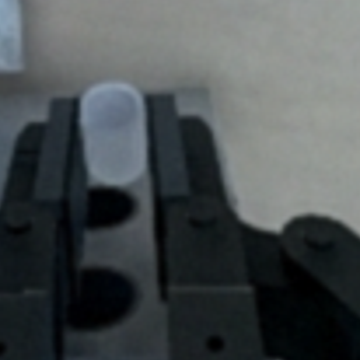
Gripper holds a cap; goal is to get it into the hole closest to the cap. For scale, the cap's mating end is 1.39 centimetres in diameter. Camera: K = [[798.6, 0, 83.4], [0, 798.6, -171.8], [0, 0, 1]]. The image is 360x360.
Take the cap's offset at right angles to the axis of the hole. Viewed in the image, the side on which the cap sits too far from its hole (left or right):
Right
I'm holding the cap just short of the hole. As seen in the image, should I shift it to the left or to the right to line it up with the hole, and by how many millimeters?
To the left, 5.2 mm
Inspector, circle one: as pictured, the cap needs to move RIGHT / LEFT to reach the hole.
Left
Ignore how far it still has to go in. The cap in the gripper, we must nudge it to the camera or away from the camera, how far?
Away from the camera, 6.4 mm.
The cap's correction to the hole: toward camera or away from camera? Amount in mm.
Away from camera, 6.4 mm.
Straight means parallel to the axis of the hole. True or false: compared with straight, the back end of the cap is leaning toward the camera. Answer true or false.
true
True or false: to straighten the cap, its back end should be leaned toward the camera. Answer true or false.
false
